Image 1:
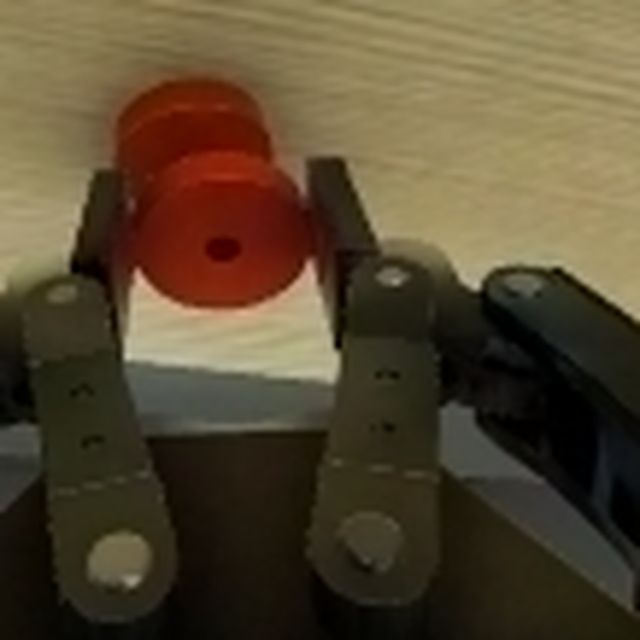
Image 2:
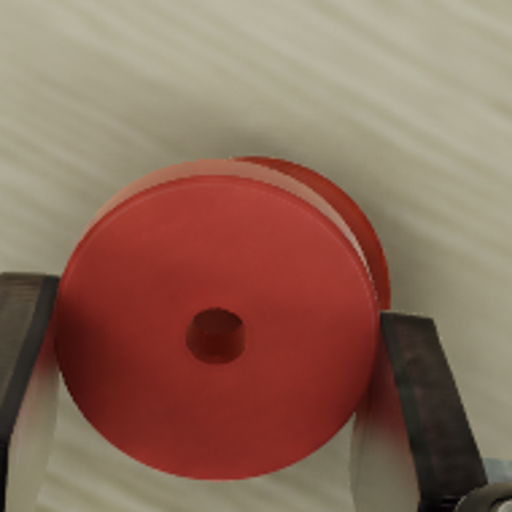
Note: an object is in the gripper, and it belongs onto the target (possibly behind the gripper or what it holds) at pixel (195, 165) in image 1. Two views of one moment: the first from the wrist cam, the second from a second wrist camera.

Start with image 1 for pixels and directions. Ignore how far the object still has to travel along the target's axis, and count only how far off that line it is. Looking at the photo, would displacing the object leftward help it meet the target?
Yes
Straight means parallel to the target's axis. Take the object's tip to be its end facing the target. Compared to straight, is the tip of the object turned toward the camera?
No
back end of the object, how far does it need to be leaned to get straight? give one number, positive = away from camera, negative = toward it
+11°
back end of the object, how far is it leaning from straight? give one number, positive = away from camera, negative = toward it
-11°
